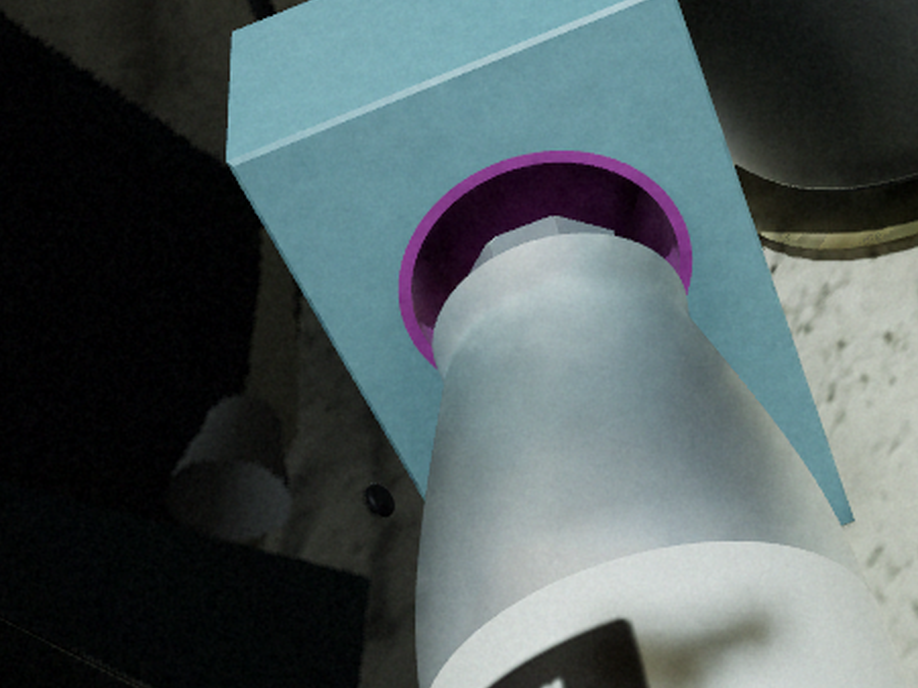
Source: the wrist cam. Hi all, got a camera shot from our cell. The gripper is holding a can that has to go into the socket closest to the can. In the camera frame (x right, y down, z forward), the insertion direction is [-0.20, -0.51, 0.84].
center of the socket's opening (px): (548, 281)
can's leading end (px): (547, 280)
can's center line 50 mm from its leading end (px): (623, 564)
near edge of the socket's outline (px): (514, 168)
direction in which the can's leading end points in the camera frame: [-0.22, -0.64, 0.74]
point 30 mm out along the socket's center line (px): (585, 406)
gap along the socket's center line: 6 mm
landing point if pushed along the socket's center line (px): (540, 259)

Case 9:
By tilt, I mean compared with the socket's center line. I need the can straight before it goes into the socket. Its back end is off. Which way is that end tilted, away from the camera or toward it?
Away from the camera.

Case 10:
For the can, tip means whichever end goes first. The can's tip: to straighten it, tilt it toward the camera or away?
Away, by 9°.

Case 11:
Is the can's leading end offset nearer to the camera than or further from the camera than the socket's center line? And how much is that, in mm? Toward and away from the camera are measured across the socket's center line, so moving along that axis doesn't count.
nearer, 4 mm

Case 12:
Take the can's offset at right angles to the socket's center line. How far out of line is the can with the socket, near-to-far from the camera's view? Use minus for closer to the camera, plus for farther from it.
-4 mm
